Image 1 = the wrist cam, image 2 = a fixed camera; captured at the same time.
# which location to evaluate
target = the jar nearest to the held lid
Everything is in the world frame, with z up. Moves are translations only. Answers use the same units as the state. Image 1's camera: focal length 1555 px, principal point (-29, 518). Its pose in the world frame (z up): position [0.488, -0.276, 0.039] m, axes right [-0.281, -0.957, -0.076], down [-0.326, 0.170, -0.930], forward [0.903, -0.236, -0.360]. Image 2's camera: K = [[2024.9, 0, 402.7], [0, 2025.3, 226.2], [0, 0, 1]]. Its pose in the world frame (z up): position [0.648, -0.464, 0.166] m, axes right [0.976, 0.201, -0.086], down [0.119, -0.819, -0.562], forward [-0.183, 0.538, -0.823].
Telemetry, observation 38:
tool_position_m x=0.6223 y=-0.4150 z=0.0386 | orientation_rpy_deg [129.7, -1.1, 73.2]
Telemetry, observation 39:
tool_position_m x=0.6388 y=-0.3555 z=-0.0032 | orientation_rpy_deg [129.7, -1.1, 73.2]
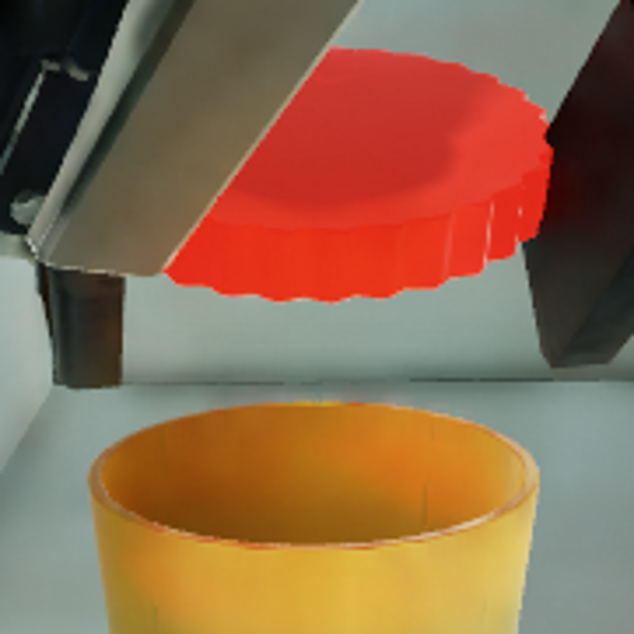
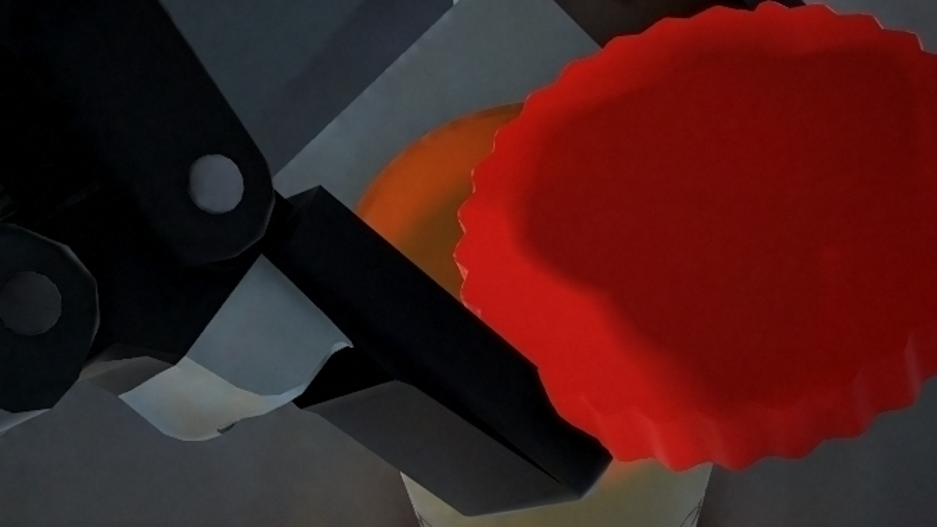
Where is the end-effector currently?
x=0.6388 y=-0.3555 z=-0.0032
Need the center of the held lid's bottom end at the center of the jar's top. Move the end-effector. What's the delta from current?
x=-0.0201 y=0.0107 z=-0.0237
